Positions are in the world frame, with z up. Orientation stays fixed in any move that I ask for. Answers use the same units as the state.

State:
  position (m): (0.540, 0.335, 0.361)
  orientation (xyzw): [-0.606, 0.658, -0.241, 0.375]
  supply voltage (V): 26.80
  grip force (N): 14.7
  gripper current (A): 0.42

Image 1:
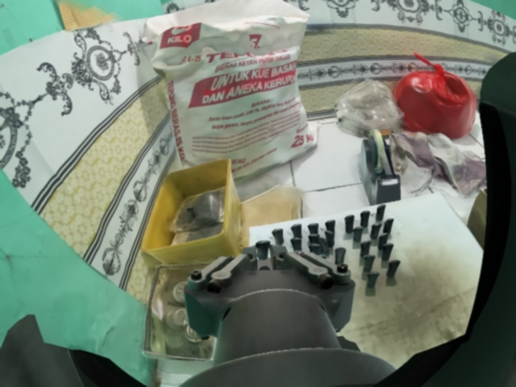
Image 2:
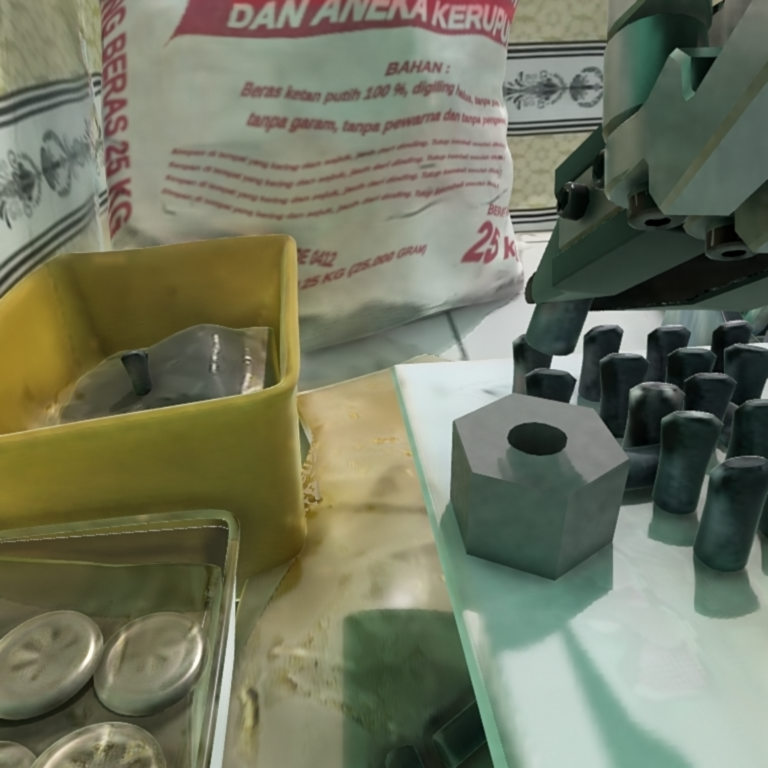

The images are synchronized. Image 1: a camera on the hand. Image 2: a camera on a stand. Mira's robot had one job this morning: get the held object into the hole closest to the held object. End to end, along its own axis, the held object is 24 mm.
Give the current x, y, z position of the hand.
(0.540, 0.335, 0.361)
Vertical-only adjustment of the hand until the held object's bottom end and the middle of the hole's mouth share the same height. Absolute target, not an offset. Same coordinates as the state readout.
(0.540, 0.335, 0.340)
